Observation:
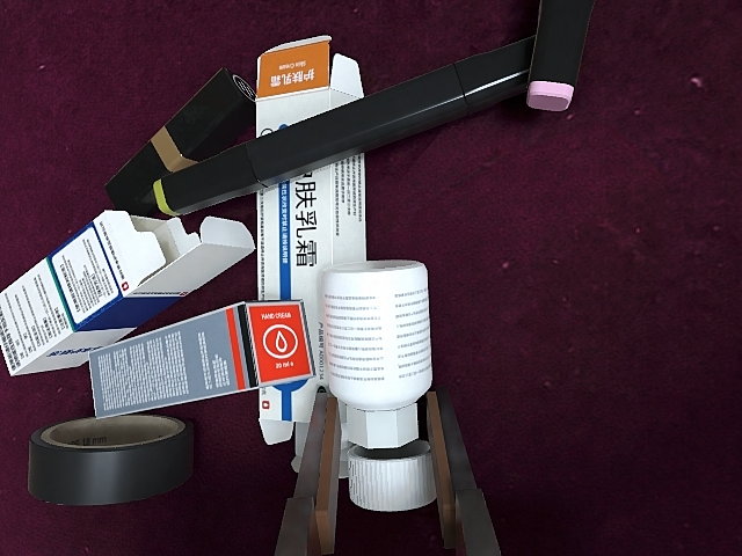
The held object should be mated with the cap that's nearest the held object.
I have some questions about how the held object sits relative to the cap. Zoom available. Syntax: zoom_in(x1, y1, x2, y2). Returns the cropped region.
zoom_in(220, 220, 520, 520)
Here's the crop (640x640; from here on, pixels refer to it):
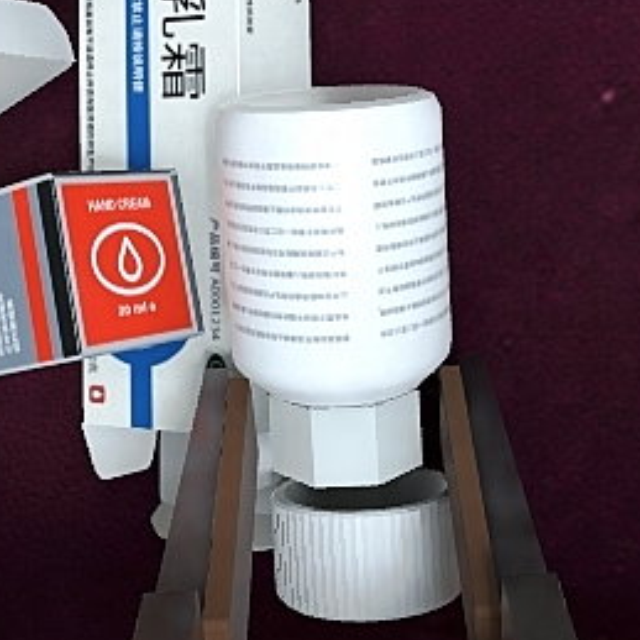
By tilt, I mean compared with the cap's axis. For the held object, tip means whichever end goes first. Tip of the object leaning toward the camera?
No
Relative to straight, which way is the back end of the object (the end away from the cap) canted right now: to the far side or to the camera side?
Camera side
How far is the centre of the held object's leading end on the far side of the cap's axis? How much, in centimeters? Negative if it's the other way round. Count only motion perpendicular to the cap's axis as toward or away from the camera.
-0.2
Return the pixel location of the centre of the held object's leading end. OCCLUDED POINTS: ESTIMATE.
(347, 456)
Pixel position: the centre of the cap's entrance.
(365, 487)
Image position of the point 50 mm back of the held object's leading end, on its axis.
(328, 131)
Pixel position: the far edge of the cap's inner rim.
(363, 467)
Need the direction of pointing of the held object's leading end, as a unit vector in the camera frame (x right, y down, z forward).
[0.06, 0.99, 0.11]
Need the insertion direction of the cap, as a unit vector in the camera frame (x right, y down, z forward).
[0.06, 1.00, -0.05]
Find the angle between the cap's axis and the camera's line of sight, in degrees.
76°
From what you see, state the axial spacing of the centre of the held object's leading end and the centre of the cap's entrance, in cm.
0.5 cm
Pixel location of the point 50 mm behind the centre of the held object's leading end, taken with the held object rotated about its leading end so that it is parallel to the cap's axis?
(328, 129)
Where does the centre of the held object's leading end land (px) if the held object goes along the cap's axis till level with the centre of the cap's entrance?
(349, 491)
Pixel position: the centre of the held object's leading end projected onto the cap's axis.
(363, 452)
